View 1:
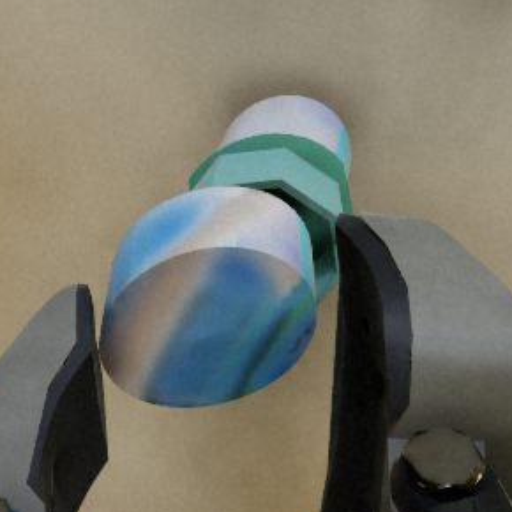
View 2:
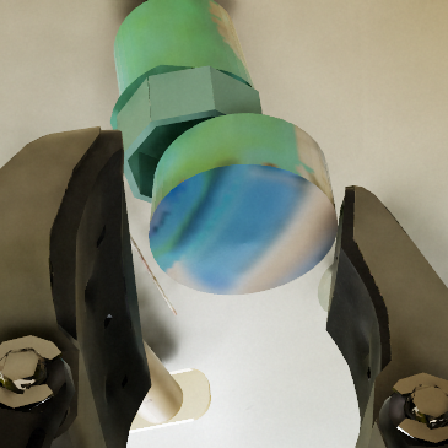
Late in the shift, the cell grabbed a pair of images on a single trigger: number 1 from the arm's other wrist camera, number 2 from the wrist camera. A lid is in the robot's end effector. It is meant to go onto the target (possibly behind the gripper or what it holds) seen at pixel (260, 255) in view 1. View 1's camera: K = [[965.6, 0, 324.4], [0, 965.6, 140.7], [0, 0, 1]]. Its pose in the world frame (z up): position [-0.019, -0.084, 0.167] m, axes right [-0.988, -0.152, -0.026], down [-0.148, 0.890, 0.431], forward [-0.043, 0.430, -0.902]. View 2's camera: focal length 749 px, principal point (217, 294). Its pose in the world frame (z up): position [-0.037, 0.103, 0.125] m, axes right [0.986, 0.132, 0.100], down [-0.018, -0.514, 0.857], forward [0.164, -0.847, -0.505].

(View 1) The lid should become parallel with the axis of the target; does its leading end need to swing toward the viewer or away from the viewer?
Away
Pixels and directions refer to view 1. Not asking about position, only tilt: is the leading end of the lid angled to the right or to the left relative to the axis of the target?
Left
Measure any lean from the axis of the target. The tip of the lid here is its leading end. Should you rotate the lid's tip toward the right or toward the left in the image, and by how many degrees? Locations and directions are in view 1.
Toward the right, 10°
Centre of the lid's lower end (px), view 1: (211, 267)
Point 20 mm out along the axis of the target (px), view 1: (248, 331)
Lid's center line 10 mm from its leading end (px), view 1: (212, 314)
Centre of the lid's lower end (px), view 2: (239, 185)
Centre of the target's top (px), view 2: (196, 167)
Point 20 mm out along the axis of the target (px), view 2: (207, 259)
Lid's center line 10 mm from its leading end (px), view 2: (238, 225)
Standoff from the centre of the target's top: 4.6 mm
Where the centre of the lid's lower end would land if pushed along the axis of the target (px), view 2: (236, 165)
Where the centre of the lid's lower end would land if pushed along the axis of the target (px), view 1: (215, 251)
